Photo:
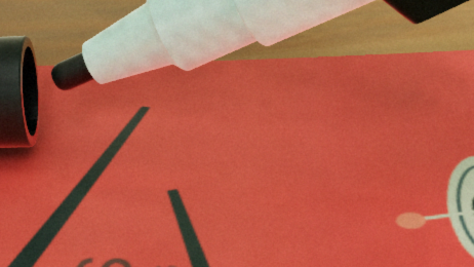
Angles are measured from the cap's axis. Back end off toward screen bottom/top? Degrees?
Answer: Toward screen top, 20°

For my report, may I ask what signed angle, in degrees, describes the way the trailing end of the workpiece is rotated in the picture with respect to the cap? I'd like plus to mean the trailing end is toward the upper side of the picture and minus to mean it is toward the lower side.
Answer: +20°

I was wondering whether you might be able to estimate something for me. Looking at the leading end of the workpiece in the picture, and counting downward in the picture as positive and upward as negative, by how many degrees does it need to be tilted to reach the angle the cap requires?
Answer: -20°

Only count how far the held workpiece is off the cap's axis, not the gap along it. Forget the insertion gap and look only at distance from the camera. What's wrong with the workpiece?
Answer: Too close to the camera.

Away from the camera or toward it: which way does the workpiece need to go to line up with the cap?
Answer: away

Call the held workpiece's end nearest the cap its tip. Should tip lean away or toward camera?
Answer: toward

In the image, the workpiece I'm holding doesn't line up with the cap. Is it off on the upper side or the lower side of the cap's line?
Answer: upper
